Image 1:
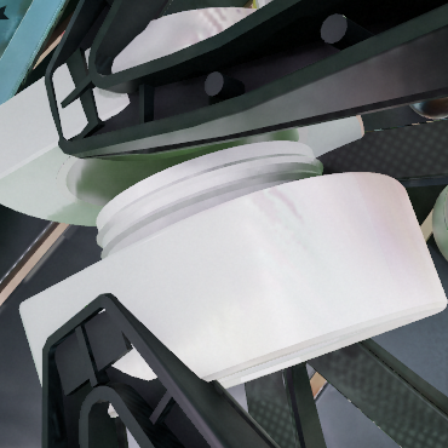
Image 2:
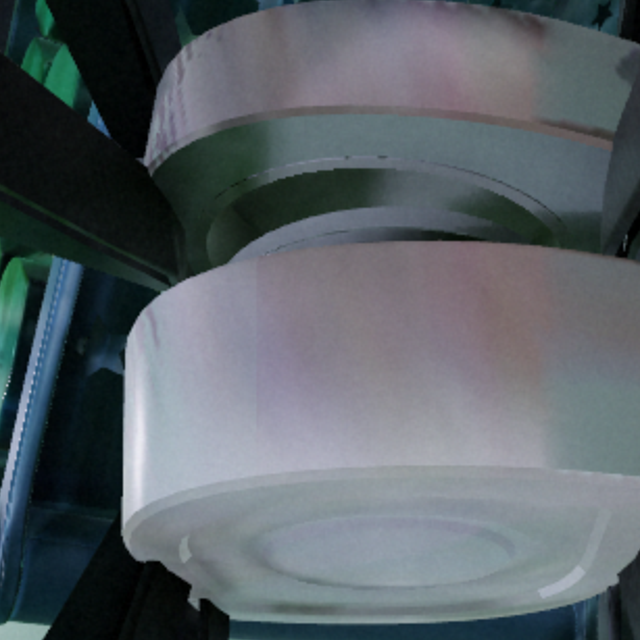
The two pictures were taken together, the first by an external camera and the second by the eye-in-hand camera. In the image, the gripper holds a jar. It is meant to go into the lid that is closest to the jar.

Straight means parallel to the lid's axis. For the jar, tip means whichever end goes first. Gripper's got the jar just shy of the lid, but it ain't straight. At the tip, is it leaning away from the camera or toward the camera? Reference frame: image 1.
Toward
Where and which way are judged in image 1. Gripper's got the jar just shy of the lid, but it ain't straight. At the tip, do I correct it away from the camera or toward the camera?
Away
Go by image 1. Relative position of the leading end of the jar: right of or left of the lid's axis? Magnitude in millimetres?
right, 2.4 mm
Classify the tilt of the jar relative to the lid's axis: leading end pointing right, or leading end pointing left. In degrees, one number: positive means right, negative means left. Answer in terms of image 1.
-5.6
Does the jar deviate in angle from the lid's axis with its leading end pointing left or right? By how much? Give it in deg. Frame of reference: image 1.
left, 5.6°
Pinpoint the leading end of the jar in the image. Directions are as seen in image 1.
(206, 191)
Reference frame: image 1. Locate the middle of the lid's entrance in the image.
(184, 165)
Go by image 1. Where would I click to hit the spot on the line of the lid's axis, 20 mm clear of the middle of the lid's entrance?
(211, 286)
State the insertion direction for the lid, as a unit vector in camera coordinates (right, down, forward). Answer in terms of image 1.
[-0.21, -0.90, 0.37]
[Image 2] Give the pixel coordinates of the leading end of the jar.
(385, 306)
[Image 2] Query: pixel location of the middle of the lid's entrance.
(383, 270)
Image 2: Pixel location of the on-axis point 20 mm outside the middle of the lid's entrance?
(368, 446)
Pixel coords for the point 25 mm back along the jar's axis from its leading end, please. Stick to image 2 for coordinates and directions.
(389, 535)
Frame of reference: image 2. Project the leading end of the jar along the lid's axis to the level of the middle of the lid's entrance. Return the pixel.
(389, 259)
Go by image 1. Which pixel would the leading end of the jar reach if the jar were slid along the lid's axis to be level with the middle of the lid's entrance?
(198, 161)
